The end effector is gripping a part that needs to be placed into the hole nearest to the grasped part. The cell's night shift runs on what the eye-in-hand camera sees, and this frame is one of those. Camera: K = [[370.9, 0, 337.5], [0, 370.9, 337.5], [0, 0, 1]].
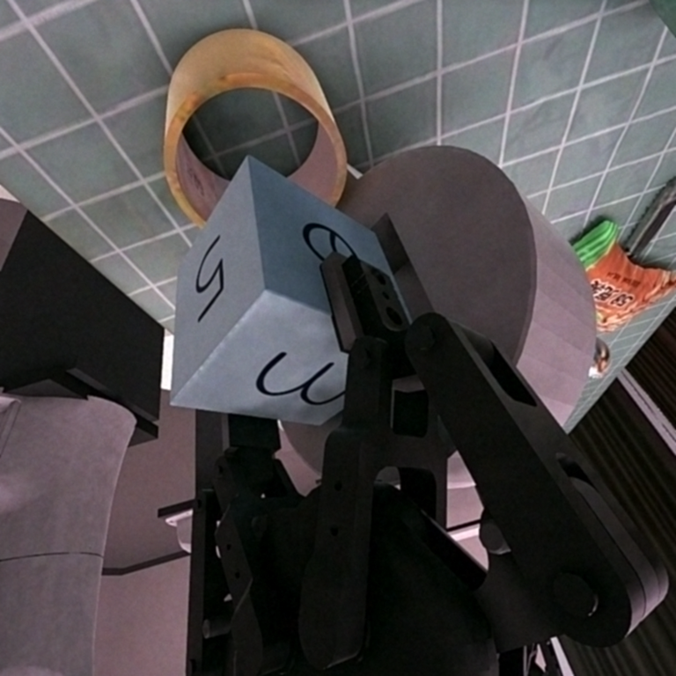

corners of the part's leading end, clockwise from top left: (375, 232), (425, 351), (320, 426), (297, 312)
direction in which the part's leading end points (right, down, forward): [0.75, 0.25, 0.62]
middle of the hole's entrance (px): (359, 308)
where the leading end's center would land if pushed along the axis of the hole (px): (352, 329)
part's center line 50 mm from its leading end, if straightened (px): (254, 295)

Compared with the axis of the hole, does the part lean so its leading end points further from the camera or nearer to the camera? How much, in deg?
0°
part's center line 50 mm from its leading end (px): (254, 293)
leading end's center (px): (348, 327)
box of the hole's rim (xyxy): [306, 211, 442, 408]
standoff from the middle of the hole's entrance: 2.7 mm
